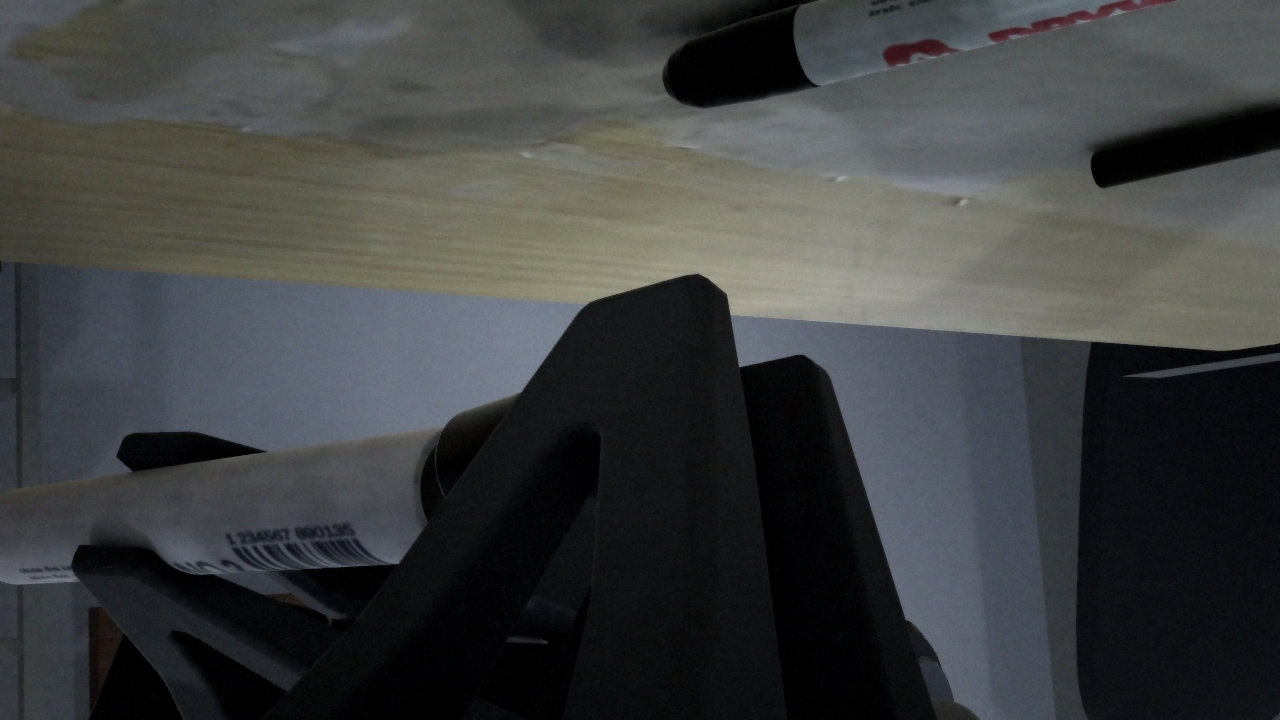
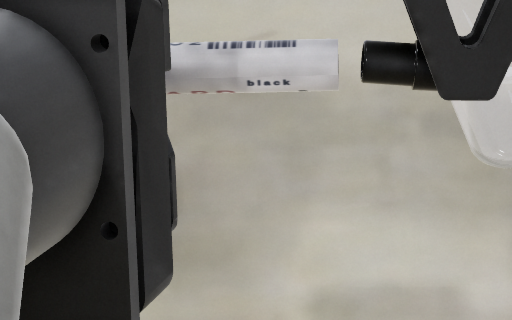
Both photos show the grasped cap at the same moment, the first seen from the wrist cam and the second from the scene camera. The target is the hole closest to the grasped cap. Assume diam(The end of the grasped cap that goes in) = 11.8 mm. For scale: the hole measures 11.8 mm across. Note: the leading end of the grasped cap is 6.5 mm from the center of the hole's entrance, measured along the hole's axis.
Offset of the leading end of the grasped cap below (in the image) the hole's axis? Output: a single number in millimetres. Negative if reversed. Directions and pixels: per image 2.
-1
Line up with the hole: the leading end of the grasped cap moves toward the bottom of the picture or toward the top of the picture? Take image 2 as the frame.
Down
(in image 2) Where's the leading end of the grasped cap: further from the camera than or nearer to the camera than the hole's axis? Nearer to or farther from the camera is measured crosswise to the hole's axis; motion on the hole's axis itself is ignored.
Further
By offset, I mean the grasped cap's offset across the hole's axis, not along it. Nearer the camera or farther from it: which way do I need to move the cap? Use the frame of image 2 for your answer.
Nearer the camera.
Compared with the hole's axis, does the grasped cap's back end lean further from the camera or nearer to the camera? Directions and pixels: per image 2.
Further
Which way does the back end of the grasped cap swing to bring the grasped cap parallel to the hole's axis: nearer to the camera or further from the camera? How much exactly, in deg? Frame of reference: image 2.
Nearer, 3.4°
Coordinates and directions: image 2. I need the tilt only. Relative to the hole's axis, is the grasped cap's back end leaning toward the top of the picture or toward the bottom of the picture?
Down
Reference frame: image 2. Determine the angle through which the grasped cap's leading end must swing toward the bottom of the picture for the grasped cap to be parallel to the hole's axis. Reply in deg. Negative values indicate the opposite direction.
5.3
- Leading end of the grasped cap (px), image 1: (478, 469)
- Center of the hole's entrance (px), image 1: (467, 491)
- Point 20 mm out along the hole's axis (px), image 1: (607, 477)
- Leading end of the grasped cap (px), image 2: (362, 61)
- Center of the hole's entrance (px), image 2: (338, 64)
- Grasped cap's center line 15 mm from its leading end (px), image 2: (417, 65)
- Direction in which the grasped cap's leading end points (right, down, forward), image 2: [-1.00, -0.07, 0.00]
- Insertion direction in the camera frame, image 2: [-1.00, 0.02, 0.06]
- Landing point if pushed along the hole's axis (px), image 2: (338, 62)
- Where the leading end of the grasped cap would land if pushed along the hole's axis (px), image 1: (435, 474)
